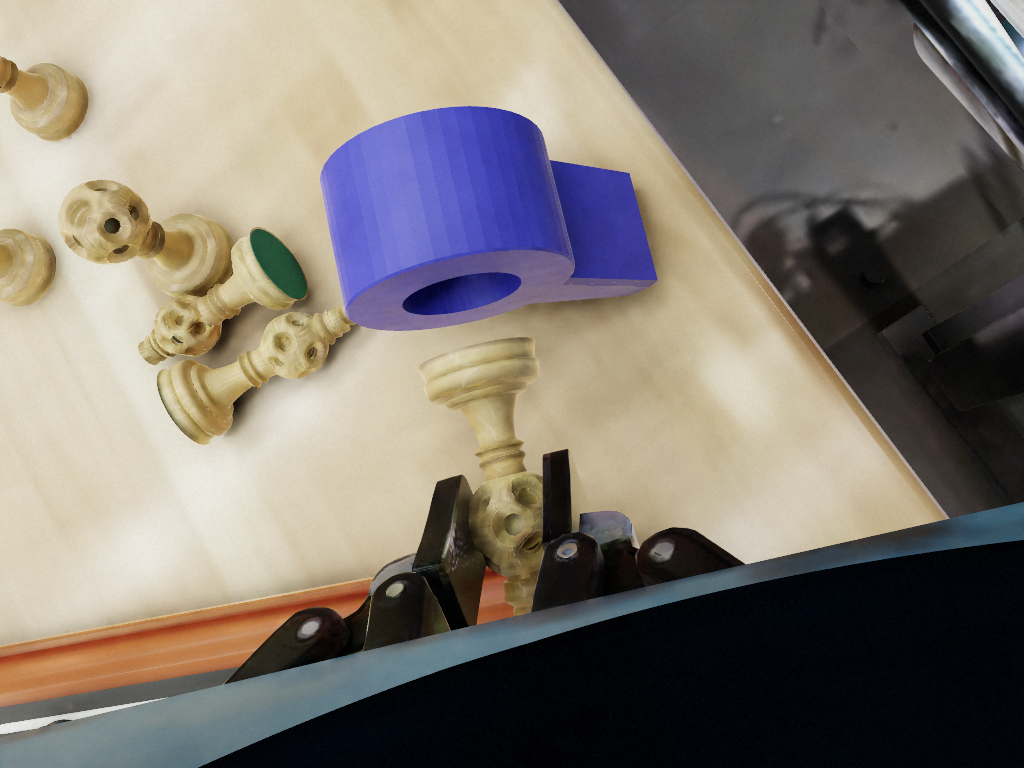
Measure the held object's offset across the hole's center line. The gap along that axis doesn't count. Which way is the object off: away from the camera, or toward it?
toward
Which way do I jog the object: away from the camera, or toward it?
away
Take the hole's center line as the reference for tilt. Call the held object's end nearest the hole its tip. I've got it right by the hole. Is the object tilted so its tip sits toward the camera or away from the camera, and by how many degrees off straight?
Tip toward the camera, 2°
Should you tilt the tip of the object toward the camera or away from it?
away
